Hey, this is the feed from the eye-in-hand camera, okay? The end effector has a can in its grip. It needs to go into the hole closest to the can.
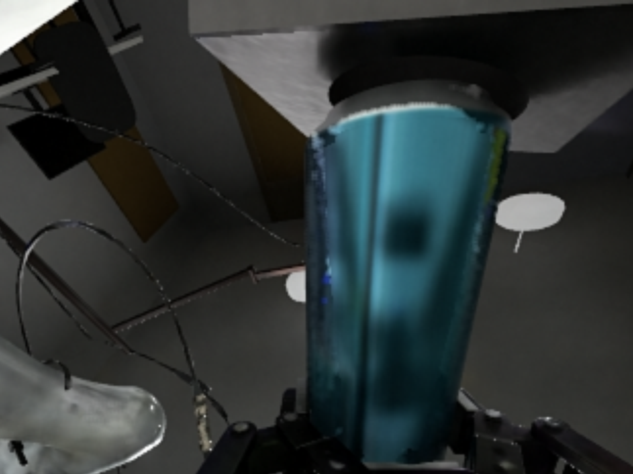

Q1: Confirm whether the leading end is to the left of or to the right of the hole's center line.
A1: left
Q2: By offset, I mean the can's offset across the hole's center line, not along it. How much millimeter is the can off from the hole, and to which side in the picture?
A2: 5.1 mm to the left
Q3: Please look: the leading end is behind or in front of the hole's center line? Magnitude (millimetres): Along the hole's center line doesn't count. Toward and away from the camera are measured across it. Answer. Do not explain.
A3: 14.6 mm in front
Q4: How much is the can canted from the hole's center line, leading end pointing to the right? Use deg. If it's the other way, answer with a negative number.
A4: -8.1
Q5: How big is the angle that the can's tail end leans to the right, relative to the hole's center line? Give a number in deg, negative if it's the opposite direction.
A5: +8.1
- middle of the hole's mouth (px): [420, 106]
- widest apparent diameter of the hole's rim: 201 px
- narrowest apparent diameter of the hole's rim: 81 px
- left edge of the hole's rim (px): [329, 100]
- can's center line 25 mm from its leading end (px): [395, 203]
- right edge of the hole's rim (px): [521, 114]
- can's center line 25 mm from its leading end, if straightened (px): [385, 203]
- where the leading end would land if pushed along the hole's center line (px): [409, 87]
